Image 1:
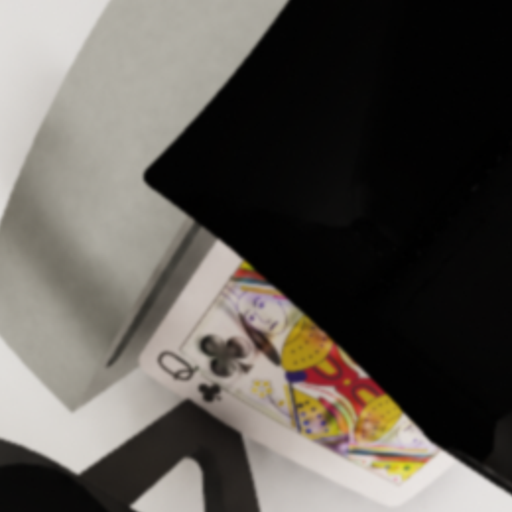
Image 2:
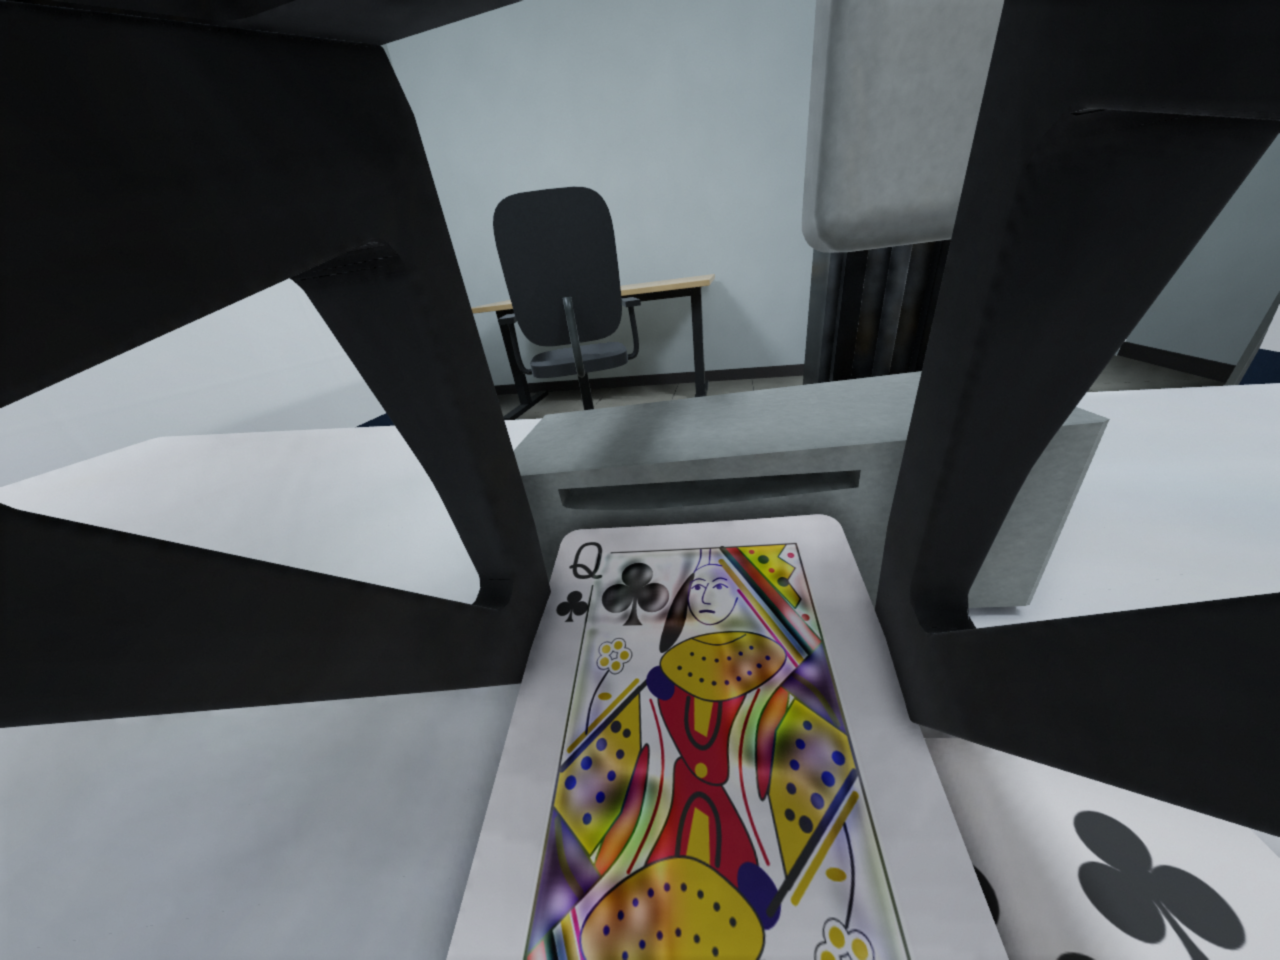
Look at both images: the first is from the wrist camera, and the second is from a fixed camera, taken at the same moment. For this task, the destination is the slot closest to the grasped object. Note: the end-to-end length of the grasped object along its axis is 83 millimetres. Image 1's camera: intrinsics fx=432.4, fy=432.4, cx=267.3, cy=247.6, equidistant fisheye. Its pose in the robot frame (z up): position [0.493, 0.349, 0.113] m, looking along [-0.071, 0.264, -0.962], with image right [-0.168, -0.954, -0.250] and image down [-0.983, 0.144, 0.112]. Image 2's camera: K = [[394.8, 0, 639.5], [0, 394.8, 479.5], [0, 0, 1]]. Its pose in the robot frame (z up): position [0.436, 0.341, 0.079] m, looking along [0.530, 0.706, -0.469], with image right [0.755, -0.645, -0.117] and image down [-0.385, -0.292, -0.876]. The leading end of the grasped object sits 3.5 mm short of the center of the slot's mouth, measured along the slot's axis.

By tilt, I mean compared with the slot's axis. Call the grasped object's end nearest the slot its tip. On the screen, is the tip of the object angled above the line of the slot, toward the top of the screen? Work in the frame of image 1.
No
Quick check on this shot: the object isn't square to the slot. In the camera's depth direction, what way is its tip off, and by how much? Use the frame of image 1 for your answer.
Toward the camera, 13°
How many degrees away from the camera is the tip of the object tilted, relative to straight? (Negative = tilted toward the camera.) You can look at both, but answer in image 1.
-13°
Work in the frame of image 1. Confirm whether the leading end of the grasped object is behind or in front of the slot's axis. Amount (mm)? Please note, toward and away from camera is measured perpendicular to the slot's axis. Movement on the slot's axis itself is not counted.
Behind, 5.4 mm
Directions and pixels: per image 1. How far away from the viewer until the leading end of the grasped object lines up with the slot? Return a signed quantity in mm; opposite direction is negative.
-5.4
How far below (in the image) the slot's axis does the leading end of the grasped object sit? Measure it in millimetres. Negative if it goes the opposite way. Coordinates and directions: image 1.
0.2
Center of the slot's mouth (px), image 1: x=173, y=262
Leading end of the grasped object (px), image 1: x=191, y=278
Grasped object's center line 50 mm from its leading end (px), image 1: x=374, y=397
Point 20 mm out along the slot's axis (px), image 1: x=252, y=326
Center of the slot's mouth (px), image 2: x=702, y=493
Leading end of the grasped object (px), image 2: x=692, y=523
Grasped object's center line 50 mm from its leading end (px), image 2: x=705, y=864
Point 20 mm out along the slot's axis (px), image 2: x=708, y=556
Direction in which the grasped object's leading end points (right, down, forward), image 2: [0.07, -0.68, 0.73]
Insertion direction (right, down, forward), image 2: [0.09, -0.48, 0.87]
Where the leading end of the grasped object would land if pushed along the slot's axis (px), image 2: x=692, y=513
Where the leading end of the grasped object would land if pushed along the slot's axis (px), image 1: x=178, y=268
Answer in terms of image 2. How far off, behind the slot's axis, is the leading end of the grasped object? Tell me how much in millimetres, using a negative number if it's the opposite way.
4.8
